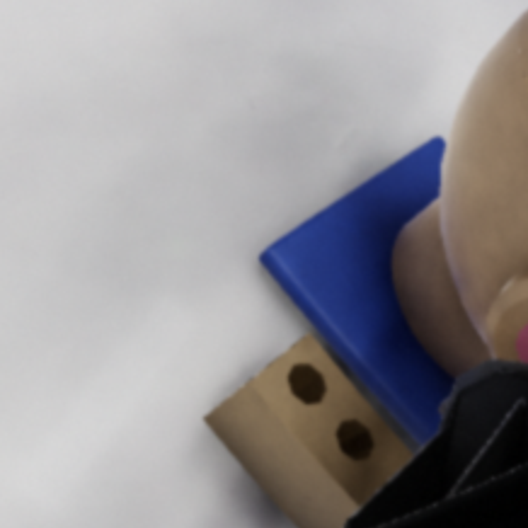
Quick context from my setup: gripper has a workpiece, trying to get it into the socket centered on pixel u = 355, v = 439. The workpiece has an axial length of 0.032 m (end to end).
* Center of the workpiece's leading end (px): (441, 410)
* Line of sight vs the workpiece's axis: 43°
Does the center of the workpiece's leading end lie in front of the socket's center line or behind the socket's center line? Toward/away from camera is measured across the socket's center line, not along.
Behind
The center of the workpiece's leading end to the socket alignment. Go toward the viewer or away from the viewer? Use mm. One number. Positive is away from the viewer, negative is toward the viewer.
-13.9
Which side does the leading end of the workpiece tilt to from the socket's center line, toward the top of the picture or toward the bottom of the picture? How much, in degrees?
Up, 11°
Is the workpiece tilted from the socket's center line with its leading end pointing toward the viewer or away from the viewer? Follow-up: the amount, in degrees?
Away, 6°
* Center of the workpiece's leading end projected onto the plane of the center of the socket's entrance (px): (391, 436)
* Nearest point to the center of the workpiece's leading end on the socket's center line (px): (404, 413)
